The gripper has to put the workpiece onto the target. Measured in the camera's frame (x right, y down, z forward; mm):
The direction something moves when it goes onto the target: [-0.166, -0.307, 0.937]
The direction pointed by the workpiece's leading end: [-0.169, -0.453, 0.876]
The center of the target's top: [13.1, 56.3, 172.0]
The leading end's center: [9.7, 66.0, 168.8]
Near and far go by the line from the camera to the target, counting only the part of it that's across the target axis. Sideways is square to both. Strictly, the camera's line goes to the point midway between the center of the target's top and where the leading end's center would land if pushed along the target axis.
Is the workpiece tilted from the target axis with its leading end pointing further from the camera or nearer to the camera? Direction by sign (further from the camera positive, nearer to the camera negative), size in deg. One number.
-9
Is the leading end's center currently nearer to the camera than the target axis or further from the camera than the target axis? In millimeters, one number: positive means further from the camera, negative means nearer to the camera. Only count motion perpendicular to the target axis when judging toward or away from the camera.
7
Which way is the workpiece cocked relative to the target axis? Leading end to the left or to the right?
right
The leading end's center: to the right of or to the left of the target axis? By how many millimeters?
left, 7 mm
